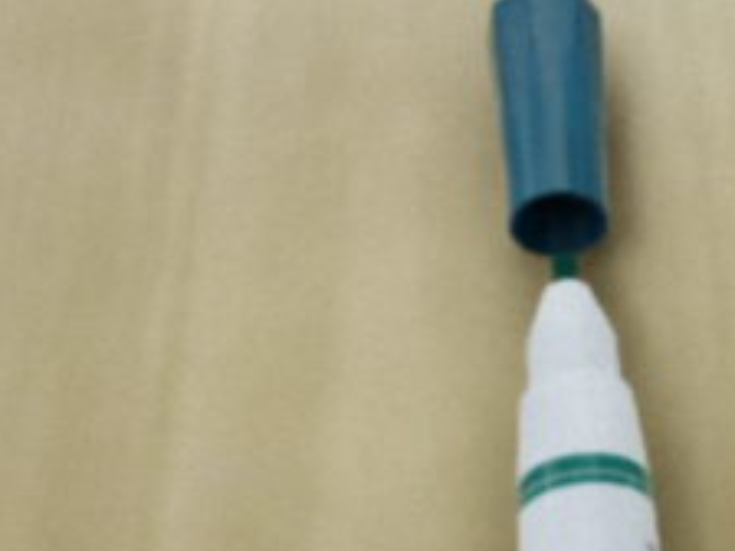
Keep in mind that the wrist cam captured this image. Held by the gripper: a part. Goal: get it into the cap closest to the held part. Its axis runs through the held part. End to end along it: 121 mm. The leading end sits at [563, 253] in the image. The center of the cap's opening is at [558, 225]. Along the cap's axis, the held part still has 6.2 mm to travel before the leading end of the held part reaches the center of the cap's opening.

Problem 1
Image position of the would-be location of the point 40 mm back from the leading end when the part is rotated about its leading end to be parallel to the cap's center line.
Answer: [583, 515]
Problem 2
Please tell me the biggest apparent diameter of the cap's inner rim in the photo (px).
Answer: 90 px
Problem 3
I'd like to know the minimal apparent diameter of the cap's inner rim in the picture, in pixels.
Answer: 59 px
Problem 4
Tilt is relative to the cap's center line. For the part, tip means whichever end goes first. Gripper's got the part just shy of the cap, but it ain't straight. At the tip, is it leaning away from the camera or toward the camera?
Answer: Away
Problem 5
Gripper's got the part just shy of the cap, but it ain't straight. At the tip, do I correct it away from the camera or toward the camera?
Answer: Toward
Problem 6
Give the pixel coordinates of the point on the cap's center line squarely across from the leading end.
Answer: [561, 262]
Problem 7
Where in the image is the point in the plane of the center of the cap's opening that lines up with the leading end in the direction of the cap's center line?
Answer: [560, 215]
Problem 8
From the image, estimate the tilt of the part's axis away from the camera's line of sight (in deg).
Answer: 50.6°
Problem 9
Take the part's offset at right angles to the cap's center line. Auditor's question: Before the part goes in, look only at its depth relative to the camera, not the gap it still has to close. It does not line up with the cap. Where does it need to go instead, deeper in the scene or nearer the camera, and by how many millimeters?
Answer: Deeper in the scene, 2.1 mm
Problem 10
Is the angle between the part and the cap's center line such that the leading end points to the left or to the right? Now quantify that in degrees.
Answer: Left, 0.5°
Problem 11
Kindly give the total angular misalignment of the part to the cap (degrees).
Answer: 3.3°
